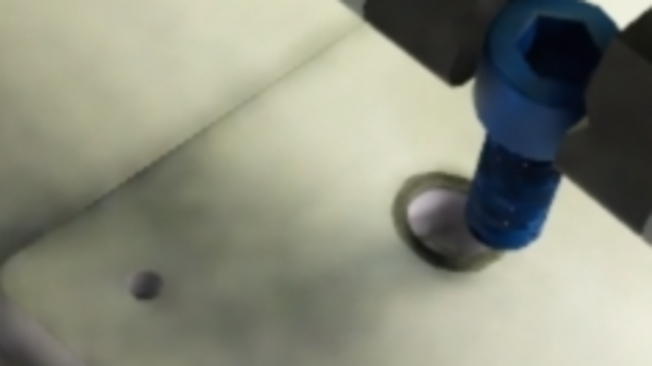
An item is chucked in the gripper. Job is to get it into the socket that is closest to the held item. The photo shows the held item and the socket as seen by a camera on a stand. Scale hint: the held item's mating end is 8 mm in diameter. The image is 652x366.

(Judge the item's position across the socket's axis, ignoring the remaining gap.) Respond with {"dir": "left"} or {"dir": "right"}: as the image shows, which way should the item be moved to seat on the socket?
{"dir": "left"}
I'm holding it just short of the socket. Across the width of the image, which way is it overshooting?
To the right.
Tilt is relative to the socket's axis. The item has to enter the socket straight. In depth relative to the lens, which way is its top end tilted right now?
Toward the lens
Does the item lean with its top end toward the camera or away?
toward
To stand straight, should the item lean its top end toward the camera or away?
away
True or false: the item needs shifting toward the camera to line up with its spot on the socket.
False
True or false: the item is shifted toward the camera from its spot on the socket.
True
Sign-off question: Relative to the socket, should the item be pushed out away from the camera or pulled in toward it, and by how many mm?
Out away from the camera, 2 mm
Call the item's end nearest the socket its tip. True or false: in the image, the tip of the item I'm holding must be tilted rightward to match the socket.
False
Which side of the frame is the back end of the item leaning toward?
Left
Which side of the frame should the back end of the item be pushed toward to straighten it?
Right
